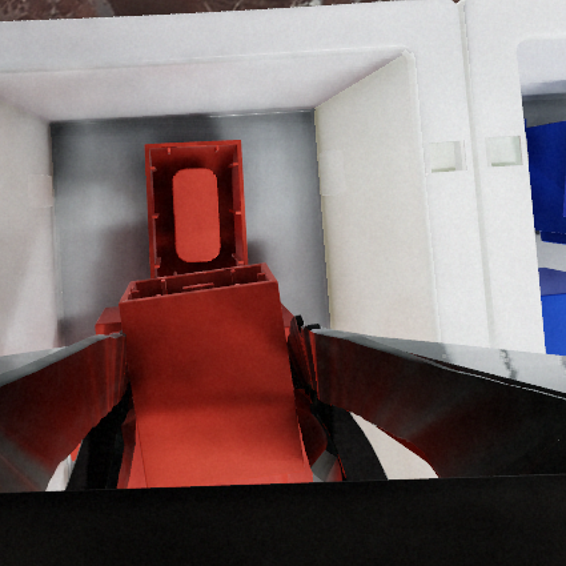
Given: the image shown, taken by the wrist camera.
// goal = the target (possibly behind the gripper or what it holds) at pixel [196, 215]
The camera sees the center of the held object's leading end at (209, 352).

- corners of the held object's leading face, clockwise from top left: (130, 281), (265, 262), (289, 424), (154, 441)
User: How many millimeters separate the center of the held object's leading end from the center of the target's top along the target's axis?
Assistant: Unclear from nearly end-on: about 33 to 49 mm. A look from the side would help.
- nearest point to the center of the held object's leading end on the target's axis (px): (205, 223)
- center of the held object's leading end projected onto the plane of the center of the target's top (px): (200, 308)
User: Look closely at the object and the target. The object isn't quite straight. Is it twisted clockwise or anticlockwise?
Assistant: anticlockwise
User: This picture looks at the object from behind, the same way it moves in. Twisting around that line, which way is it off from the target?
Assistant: Counterclockwise.
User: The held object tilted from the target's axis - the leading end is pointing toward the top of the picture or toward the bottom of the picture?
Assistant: up
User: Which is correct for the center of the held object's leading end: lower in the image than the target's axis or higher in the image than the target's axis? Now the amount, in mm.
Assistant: 30.0 mm lower
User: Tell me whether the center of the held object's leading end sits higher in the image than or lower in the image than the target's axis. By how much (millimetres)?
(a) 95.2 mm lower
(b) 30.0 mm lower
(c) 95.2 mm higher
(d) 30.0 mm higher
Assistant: b
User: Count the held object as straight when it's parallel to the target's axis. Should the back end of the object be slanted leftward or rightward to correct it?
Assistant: It should be slanted rightward.
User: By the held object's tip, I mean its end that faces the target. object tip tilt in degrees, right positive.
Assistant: 3
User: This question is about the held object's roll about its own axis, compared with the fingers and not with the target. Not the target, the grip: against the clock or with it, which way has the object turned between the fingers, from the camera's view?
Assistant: against
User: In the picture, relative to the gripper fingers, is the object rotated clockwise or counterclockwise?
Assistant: It's rotated counterclockwise.
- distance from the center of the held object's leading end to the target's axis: 30.0 mm
